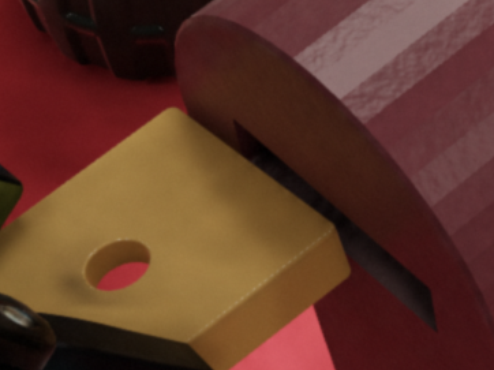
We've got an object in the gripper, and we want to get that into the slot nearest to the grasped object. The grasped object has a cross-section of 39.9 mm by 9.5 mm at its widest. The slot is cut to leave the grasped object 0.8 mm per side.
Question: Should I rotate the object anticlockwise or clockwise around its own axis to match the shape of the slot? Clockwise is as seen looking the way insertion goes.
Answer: Clockwise
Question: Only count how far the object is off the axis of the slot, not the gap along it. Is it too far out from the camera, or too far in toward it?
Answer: Too far out from the camera, 10 mm.
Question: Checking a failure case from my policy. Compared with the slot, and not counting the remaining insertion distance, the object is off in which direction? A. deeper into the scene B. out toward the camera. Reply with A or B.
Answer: A
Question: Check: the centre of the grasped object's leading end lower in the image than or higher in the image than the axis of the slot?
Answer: Higher
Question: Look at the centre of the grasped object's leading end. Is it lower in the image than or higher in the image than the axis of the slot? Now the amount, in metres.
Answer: Higher, 0.010 m
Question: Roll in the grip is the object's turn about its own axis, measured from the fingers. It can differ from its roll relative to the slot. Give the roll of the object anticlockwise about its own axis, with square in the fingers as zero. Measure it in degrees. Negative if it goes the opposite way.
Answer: 10
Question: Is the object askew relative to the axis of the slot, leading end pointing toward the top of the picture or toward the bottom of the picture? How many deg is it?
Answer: Down, 1°
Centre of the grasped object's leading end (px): [262, 185]
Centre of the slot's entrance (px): [333, 224]
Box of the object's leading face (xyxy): [172, 102, 356, 272]
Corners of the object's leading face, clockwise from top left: [172, 102], [339, 226], [356, 272], [191, 148]
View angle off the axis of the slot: 72°
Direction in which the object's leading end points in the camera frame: [0.74, -0.59, 0.33]
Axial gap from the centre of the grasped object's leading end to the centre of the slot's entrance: 0.002 m
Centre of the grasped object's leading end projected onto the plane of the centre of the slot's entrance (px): [270, 179]
